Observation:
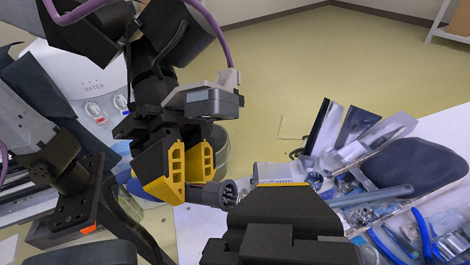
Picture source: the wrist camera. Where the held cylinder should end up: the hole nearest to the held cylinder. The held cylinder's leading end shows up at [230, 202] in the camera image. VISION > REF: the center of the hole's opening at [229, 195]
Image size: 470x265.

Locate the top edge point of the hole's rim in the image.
[230, 183]
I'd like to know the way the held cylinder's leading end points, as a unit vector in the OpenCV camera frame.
[-0.88, 0.05, 0.47]
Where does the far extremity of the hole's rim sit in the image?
[235, 196]
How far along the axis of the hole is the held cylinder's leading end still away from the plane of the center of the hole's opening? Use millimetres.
1.5 mm
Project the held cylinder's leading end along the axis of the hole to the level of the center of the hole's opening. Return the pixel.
[229, 202]
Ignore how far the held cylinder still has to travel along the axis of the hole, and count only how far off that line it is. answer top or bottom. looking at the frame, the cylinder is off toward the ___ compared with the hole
bottom
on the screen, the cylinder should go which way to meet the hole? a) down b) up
b
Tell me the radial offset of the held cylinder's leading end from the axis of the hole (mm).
6.8
